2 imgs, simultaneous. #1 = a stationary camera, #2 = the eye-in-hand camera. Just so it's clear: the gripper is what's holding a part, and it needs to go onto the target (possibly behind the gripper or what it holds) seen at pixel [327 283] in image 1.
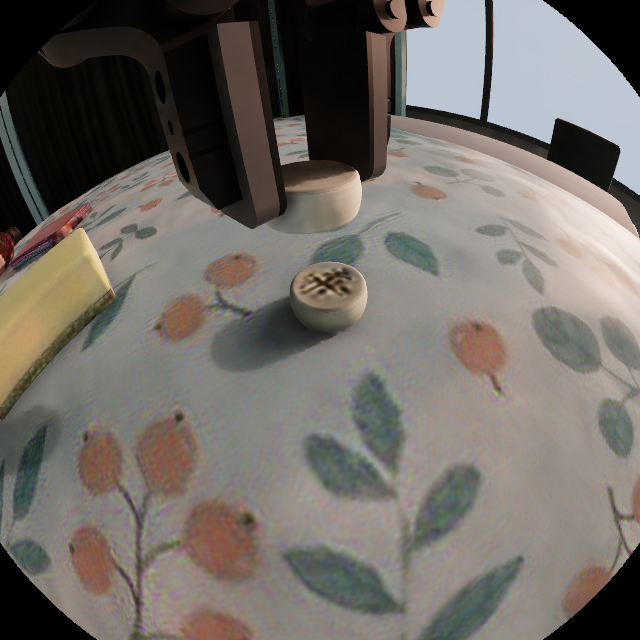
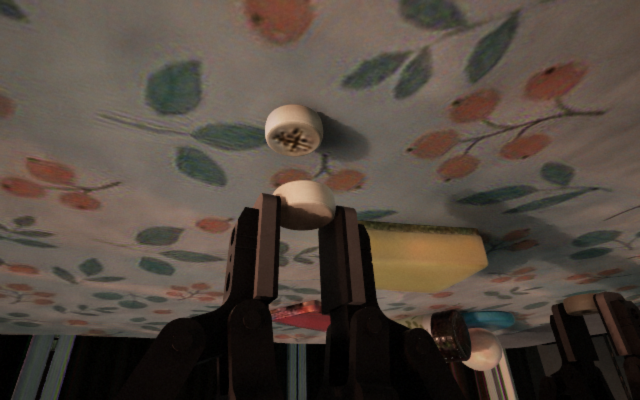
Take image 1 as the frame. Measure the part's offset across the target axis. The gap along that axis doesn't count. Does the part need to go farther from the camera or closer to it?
Farther from the camera, by 2.1 mm.

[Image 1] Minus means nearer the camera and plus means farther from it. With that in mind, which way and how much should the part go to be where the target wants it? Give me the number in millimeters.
+2.1 mm

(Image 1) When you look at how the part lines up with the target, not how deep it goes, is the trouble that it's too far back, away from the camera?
No

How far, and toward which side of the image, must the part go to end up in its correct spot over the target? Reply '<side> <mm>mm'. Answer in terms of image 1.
right 3.2mm
